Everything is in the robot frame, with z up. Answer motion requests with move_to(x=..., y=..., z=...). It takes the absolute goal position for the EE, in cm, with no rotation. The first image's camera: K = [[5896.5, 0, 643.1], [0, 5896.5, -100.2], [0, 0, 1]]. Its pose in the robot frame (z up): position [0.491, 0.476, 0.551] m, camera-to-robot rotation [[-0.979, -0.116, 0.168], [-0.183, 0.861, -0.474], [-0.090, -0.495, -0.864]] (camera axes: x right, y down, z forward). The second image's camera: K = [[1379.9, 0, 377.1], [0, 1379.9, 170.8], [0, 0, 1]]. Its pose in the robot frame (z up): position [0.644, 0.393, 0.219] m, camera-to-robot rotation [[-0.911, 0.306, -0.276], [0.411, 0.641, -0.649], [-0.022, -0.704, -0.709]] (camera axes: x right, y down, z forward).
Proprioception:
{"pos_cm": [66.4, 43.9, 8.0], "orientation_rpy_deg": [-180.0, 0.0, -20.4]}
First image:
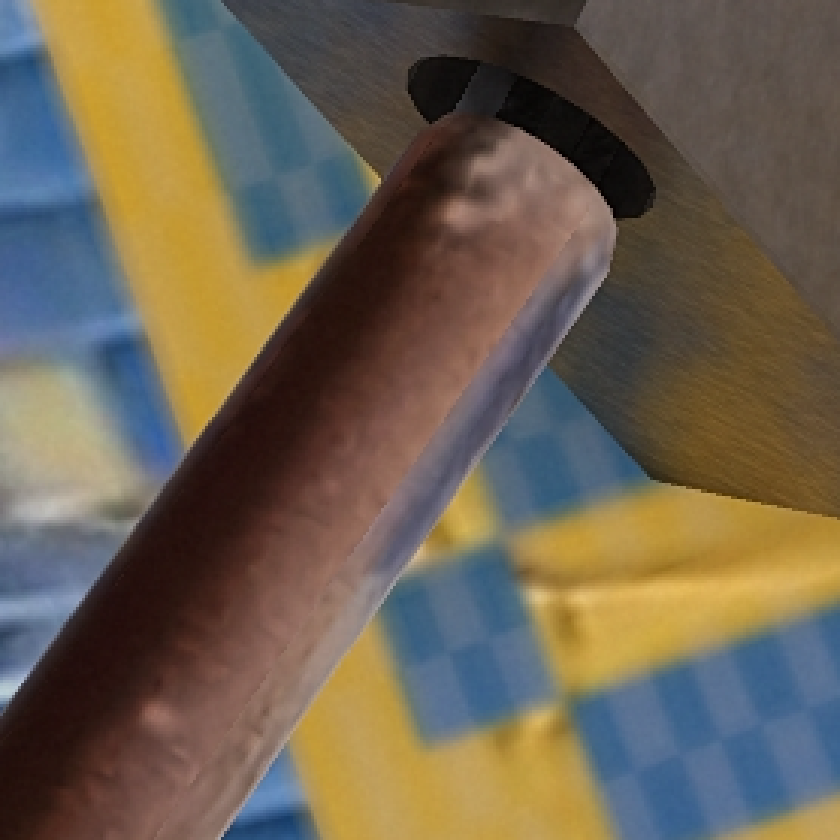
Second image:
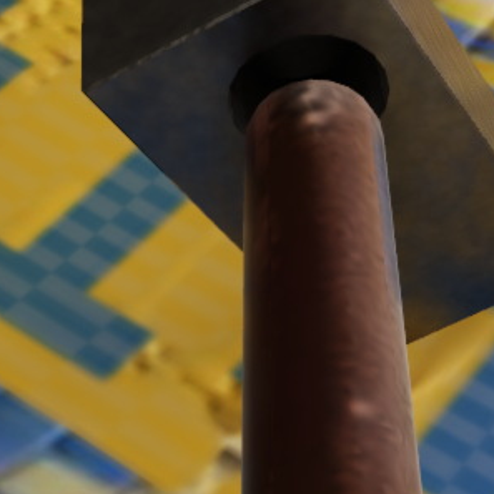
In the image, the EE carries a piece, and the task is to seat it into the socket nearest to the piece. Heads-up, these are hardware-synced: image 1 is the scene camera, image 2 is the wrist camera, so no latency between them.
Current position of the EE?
[66.4, 43.9, 8.0]
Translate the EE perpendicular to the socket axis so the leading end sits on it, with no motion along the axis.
move_to(x=66.4, y=43.9, z=8.5)
